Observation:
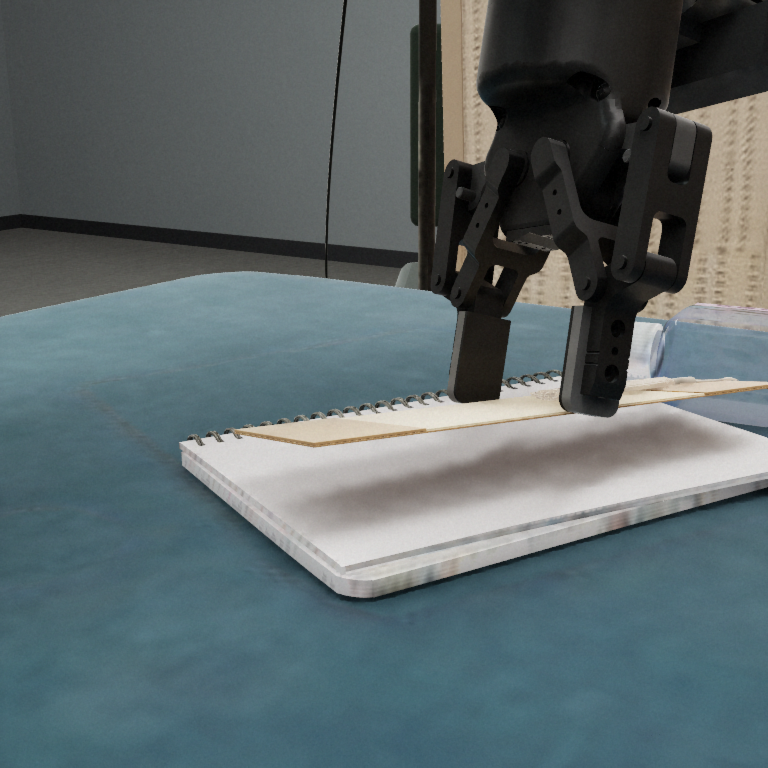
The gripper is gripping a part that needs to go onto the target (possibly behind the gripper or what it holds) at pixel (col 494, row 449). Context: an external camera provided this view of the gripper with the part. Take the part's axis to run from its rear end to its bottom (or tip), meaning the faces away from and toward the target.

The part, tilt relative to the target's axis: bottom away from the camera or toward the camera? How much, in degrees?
Toward, 11°
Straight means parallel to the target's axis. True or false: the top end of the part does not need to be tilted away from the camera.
True
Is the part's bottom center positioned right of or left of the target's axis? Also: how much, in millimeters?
Right, 13 mm
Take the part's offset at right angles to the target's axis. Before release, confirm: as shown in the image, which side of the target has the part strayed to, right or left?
Right
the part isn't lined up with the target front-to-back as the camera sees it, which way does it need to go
back, away from the camera
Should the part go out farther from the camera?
Yes
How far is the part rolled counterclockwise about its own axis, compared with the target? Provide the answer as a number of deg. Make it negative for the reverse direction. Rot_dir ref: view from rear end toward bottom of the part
-1
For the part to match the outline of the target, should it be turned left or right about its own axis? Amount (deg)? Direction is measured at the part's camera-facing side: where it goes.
Right, 1°
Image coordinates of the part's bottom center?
(527, 408)
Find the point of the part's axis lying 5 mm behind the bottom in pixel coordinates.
(527, 396)
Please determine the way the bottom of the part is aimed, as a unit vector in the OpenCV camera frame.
[0.07, 1.00, 0.07]
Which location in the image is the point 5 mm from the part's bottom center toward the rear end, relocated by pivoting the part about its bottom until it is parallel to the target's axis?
(528, 396)
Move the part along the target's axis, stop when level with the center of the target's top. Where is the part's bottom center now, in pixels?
(526, 465)
